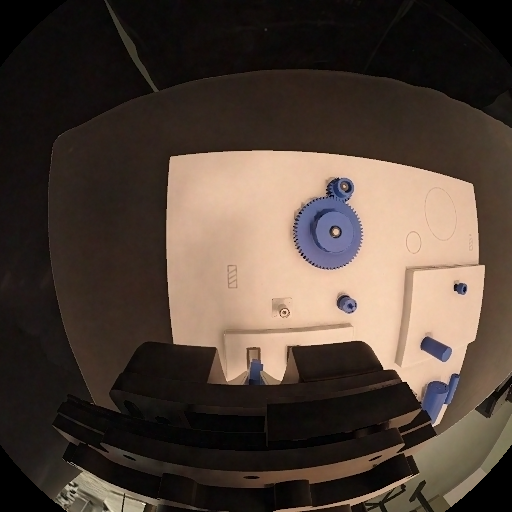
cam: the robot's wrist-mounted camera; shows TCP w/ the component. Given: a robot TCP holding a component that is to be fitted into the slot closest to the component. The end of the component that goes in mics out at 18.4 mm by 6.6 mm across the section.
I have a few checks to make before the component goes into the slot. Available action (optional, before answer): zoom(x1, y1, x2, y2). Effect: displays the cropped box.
zoom(210, 310, 310, 410)
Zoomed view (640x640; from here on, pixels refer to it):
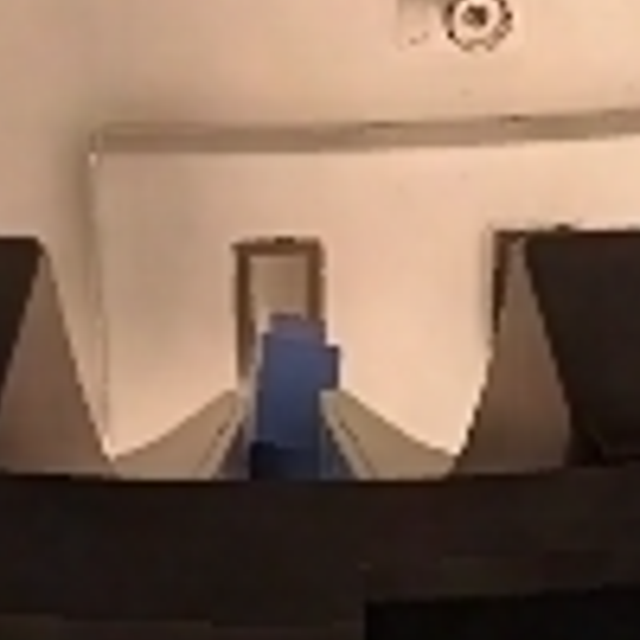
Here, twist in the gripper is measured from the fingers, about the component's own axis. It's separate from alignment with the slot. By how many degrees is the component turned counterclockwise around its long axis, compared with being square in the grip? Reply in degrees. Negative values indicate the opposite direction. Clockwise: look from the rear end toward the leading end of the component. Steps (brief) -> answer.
Across its leading end, its midline runs from (254, 374) to (306, 383)
Square in the fingers, that would run from (253, 379) to (306, 378)
So it's rolled about 13° clockwise
Final answer: -13
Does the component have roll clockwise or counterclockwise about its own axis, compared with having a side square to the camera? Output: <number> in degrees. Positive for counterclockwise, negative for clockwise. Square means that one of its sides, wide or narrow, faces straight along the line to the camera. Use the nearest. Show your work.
Across its leading end, its midline runs from (254, 374) to (306, 383)
Square to the camera, that would run from (253, 379) to (306, 378)
So it's rolled about 14° clockwise
Final answer: -14
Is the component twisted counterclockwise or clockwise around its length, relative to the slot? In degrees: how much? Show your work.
Across its leading end, its midline runs from (254, 374) to (306, 383)
Matched to the slot, that would run from (253, 379) to (306, 378)
So it's rolled about 14° clockwise
Final answer: 14° clockwise
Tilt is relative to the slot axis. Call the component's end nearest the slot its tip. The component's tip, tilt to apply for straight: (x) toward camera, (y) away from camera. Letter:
x
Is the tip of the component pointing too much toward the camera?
No
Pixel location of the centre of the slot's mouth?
(280, 316)
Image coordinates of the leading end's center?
(280, 379)
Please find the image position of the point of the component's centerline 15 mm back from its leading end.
(281, 436)
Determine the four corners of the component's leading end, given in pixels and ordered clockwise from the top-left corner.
(270, 310), (322, 320), (290, 444), (238, 435)
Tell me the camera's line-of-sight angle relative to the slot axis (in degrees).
29
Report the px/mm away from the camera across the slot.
6.2
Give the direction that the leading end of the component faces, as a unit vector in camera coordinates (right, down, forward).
[-0.02, 0.04, 1.00]
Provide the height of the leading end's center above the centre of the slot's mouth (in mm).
20.1
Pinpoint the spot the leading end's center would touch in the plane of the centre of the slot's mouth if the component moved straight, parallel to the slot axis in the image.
(279, 305)
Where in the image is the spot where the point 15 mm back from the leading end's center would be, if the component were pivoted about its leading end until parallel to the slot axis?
(281, 443)
